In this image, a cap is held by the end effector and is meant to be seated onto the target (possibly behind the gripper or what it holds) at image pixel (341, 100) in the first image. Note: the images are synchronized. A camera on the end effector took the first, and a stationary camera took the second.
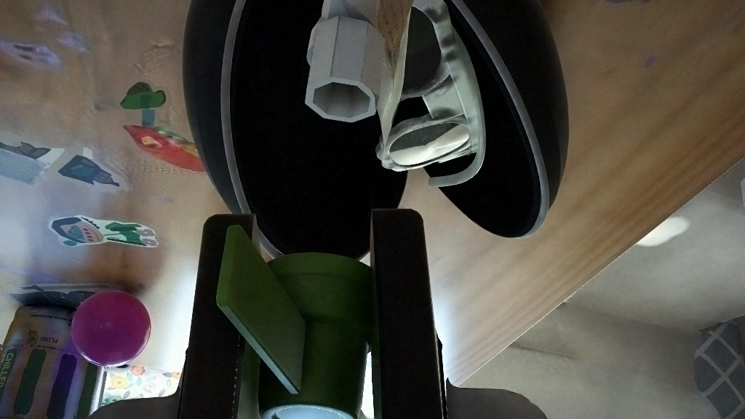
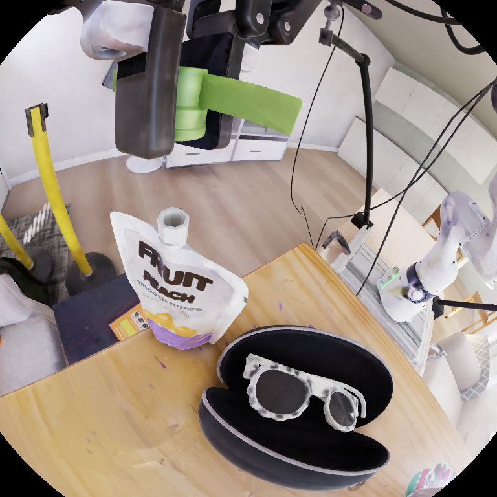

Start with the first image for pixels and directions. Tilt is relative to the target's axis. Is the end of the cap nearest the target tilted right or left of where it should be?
left
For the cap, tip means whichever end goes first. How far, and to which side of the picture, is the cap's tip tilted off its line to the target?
2° to the left
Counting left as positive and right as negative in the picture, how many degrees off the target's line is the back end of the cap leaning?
-2°
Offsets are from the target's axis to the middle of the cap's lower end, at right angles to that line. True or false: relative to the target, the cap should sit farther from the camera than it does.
True
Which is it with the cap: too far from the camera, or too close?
Too close to the camera, 3.5 mm.
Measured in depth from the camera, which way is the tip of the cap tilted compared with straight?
Away from the camera
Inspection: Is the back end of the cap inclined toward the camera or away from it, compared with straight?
The back end is inclined 4° toward the camera.
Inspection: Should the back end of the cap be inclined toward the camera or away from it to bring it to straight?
The back end should be inclined 4° away from the camera.
